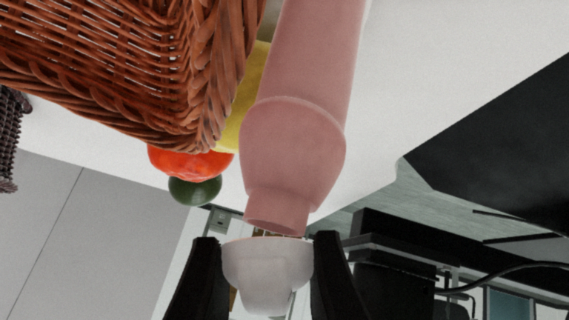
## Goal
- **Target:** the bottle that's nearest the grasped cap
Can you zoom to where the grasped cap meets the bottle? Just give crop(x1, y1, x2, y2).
crop(200, 180, 340, 320)
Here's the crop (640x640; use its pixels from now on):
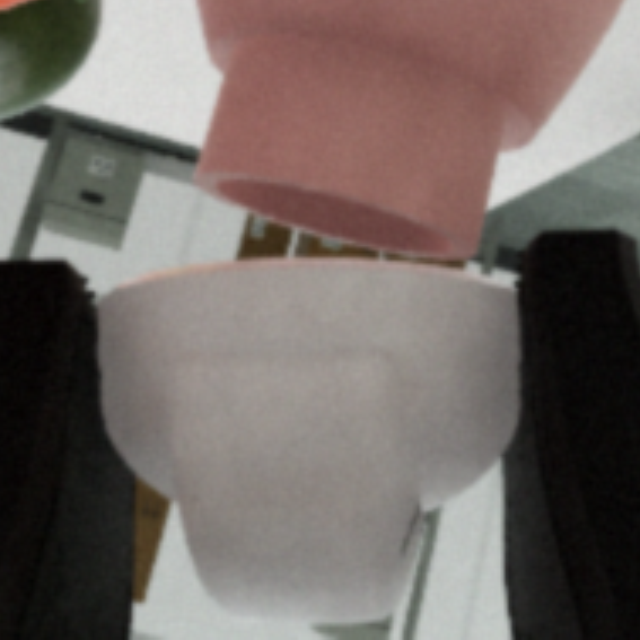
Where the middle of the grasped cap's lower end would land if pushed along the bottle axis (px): (332, 228)
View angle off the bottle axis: 81°
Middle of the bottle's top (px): (334, 218)
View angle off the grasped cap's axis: 80°
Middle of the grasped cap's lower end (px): (314, 296)
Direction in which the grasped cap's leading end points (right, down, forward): [-0.01, -0.91, 0.41]

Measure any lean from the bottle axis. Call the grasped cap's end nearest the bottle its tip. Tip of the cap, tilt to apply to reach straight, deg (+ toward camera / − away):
4°

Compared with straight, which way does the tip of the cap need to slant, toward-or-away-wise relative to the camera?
Toward the camera

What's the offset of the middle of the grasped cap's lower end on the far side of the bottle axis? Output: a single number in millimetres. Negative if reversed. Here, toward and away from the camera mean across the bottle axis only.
+4.1
